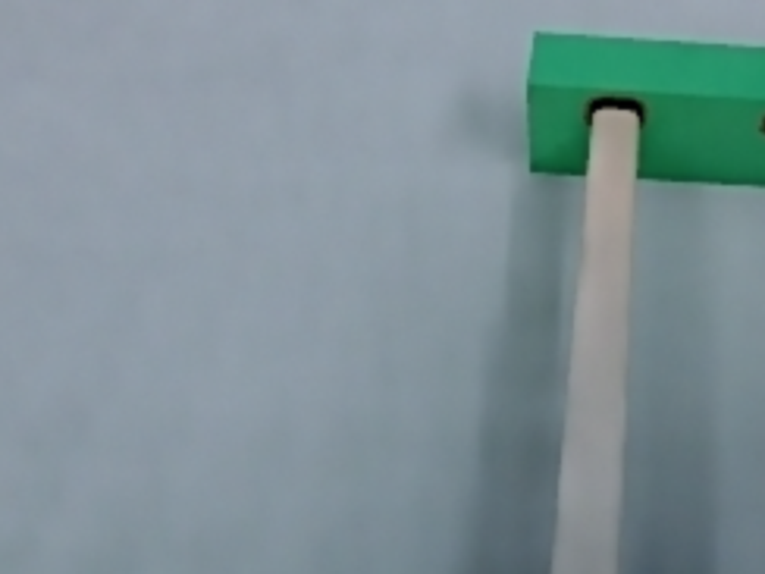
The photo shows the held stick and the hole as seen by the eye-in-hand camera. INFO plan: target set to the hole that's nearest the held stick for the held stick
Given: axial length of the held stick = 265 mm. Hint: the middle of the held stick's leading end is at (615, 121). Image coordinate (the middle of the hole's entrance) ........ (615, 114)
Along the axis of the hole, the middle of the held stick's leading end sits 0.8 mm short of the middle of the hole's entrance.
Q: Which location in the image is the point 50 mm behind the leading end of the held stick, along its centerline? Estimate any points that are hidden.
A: (603, 291)
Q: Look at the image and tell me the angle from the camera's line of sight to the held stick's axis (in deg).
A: 54°
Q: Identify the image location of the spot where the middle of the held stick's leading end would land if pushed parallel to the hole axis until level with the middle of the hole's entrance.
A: (615, 119)
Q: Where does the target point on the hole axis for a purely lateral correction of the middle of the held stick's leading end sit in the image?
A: (615, 116)
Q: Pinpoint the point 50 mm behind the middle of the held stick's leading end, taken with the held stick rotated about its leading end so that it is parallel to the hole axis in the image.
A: (606, 291)
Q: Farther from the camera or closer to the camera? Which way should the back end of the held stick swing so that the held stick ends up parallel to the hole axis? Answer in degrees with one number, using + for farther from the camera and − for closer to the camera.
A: 0
